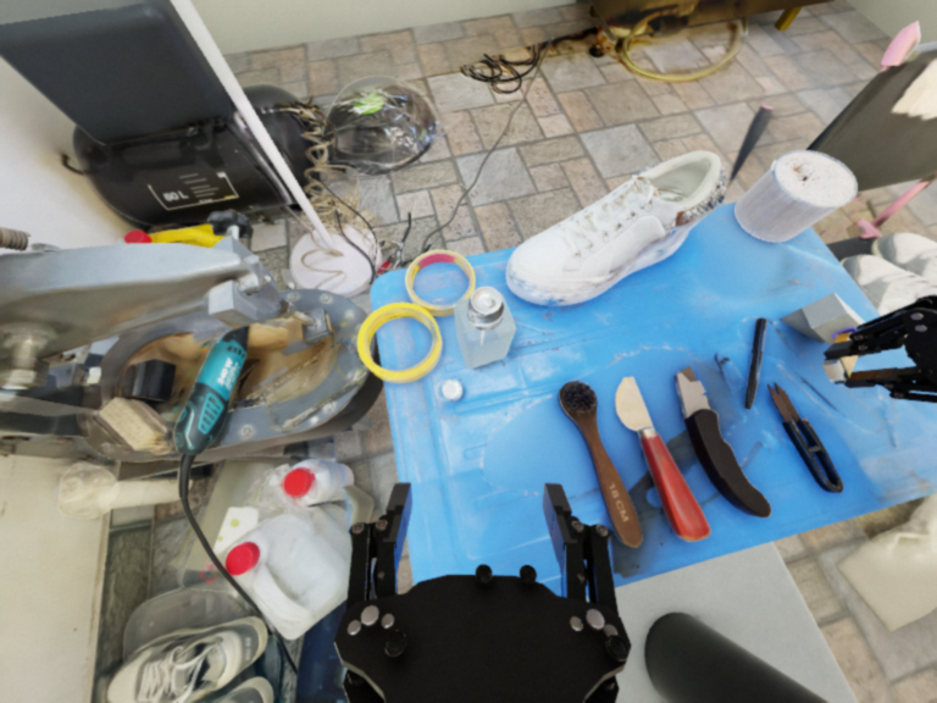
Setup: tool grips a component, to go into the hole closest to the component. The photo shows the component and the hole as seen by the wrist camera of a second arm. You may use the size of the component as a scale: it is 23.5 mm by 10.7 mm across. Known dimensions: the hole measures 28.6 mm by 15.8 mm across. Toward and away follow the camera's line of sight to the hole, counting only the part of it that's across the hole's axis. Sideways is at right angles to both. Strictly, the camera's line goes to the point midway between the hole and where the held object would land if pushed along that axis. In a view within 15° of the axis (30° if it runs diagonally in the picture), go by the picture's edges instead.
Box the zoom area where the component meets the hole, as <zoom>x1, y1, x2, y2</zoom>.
<zoom>787, 280, 937, 430</zoom>
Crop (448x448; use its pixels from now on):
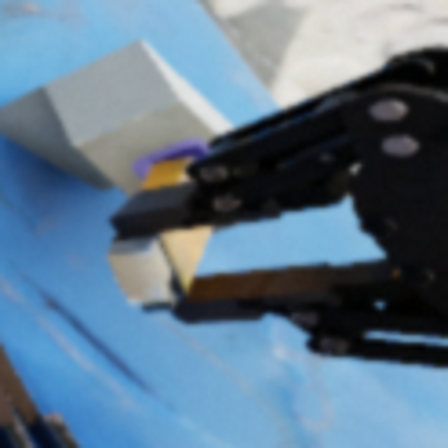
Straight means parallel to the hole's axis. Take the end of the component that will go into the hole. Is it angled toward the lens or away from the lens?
Away from the lens
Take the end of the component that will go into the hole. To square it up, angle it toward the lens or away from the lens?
Toward the lens
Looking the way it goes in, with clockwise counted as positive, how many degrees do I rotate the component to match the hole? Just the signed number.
-13
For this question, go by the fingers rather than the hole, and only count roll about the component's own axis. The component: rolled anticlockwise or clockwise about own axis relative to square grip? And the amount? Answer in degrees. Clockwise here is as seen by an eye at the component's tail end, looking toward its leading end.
clockwise, 8°
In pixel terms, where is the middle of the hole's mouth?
(195, 182)
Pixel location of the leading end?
(185, 187)
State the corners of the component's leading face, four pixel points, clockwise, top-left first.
(151, 161), (194, 154), (220, 213), (176, 218)
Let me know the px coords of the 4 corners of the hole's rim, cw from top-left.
(138, 167), (197, 144), (253, 197), (193, 219)
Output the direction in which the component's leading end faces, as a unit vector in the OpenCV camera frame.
[0.77, -0.40, 0.50]
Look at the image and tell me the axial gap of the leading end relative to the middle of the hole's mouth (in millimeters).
7.0 mm
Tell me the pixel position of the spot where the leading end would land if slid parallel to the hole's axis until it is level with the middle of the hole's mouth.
(179, 176)
